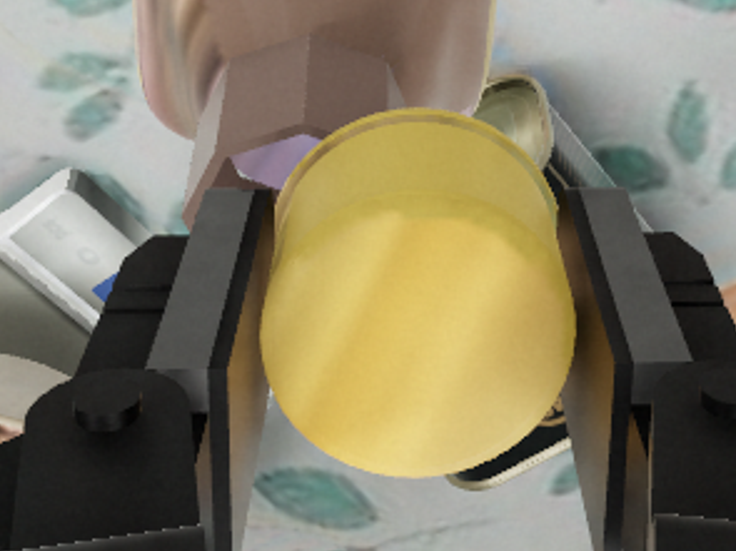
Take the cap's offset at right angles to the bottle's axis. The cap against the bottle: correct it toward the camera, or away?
away

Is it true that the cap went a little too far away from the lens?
No

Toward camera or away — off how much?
0.9 mm toward the camera.

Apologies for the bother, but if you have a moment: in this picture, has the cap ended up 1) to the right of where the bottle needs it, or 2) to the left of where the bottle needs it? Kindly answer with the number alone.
1

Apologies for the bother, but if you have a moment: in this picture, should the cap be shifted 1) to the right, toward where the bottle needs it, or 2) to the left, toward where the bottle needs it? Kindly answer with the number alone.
2

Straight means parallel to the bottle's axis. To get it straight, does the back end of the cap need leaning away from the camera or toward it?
Away from the camera

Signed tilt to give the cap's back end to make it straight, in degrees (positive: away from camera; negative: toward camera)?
+15.3°

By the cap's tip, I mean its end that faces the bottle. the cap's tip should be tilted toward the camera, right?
yes
